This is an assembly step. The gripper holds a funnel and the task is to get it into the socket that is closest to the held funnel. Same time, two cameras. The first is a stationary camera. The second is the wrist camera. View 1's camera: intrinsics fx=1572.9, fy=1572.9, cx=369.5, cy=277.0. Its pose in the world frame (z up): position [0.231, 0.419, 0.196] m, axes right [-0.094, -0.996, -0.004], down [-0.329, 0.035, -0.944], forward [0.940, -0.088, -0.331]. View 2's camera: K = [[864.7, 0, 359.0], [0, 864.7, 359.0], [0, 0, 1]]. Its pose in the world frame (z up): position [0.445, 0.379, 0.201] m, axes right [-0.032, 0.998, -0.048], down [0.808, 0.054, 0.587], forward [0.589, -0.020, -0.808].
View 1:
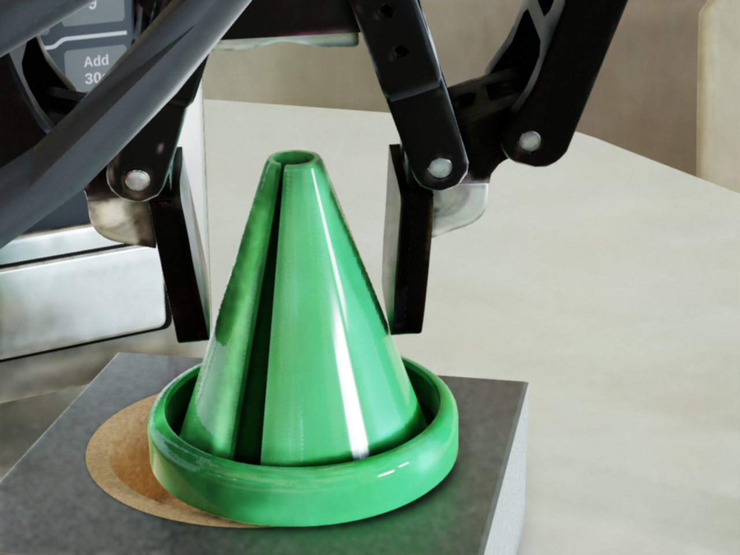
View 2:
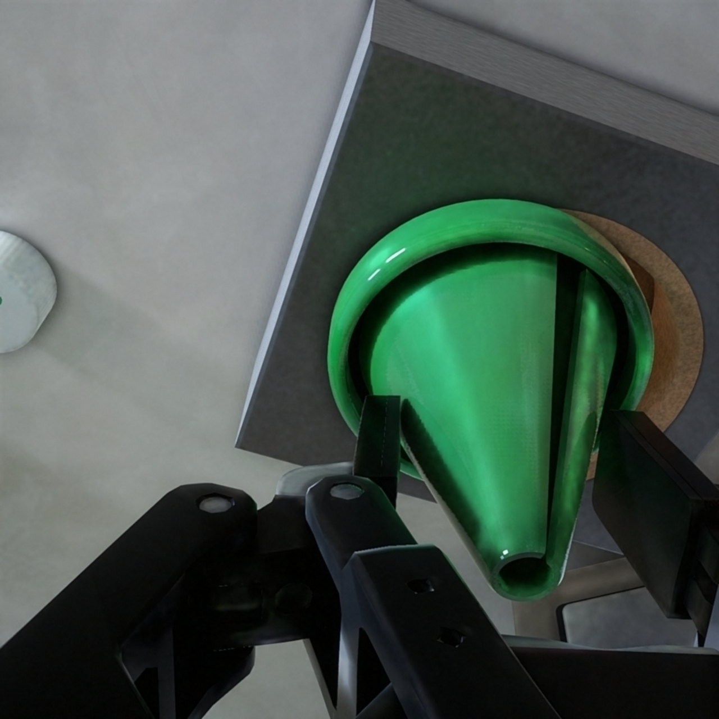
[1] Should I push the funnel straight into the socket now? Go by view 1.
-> No. Swing the funnel's tail end 3° to the far side, pivoting on its leading end. Shift the funnel 10 mm left and 7 mm to the far side. Then slide it straight in.
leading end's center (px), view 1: (304, 447)
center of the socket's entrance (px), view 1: (262, 443)
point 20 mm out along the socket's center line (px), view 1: (260, 363)
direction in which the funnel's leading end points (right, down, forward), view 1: [0.02, 0.93, 0.38]
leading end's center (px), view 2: (485, 344)
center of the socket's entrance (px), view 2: (521, 367)
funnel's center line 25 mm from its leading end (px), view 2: (496, 410)
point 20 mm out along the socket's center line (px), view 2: (530, 423)
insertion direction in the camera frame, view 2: [0.05, -0.59, 0.81]
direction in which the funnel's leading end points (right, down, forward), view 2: [0.03, -0.55, 0.84]
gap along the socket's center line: 2 mm
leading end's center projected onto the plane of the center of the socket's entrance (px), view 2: (484, 338)
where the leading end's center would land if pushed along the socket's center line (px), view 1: (304, 455)

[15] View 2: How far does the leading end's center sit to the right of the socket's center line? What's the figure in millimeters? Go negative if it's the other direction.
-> -7
